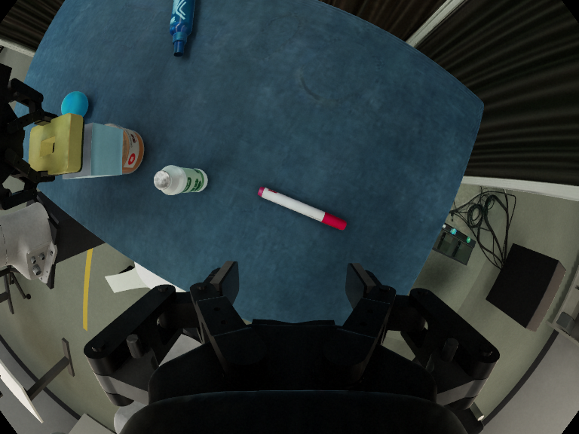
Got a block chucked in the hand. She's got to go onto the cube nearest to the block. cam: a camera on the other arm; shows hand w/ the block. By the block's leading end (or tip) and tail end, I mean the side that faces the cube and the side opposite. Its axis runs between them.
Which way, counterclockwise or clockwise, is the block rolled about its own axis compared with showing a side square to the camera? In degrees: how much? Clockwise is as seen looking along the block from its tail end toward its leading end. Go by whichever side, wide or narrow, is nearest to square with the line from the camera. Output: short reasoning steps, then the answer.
Across its leading end, its midline runs from (60, 174) to (62, 124)
Square to the camera, that would run from (58, 174) to (64, 124)
So it's rolled about 9° counterclockwise
=> Counterclockwise, 9 degrees

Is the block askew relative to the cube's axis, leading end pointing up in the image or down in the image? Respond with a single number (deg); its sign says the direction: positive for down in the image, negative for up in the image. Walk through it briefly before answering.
Leading end at (60, 149)
20 mm back along its center line: (49, 148)
If it were straight, that would be at (49, 148)
The difference has a component of 0.0 px up in the image
At about 0.79 px/mm, that's 0.0 / 0.79 = 0.0 mm
Its tail end leans asin(0.0 / 20) = 0° that way
=> 0

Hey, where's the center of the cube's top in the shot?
(75, 151)

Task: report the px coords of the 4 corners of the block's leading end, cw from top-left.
(44, 131), (86, 117), (83, 171), (42, 177)

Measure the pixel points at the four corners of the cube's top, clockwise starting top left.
(63, 131), (92, 121), (90, 175), (62, 179)

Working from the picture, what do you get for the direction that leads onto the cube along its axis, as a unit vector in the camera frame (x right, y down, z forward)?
[0.01, -0.16, 0.99]

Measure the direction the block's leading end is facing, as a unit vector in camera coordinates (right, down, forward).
[0.01, -0.16, 0.99]

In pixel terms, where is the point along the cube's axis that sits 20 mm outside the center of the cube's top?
(65, 151)

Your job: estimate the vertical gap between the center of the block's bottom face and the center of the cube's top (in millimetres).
17.0 mm

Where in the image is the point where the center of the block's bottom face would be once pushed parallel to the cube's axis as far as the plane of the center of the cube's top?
(69, 150)

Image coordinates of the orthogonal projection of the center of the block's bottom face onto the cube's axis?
(66, 151)
